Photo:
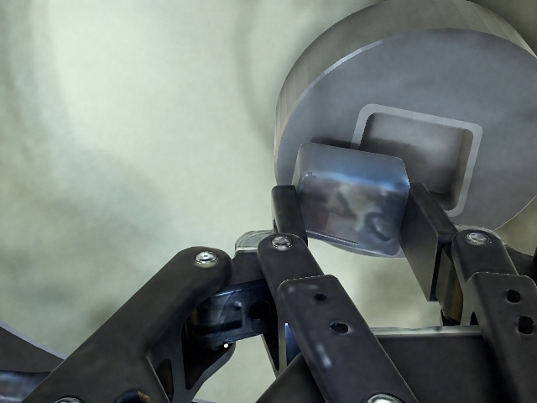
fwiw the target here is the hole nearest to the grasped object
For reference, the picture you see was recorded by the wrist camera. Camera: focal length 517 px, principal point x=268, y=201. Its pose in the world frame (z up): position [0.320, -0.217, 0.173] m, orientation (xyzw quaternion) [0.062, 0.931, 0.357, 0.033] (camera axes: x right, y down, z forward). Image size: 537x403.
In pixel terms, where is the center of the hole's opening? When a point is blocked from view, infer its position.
x=415, y=165

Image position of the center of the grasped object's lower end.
x=349, y=186

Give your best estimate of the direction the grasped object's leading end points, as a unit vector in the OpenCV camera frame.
[0.01, -0.72, 0.69]

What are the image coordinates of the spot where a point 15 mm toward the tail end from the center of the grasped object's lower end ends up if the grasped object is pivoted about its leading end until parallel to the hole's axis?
x=354, y=216

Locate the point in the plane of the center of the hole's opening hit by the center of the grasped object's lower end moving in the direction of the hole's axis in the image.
x=348, y=177

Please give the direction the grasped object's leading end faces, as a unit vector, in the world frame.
[0.00, -0.07, -1.00]

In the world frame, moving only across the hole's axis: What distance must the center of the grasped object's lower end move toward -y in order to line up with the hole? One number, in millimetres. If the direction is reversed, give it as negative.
2.4

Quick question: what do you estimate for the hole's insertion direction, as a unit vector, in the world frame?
[0.00, 0.00, -1.00]

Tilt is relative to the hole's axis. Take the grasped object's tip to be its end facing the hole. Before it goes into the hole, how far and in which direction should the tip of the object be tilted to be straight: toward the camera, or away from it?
4° away from the camera

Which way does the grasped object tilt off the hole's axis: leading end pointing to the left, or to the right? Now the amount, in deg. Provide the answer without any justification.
right, 1°

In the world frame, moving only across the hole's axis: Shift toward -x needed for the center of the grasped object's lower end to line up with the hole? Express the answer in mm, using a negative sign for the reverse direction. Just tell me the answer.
23.2
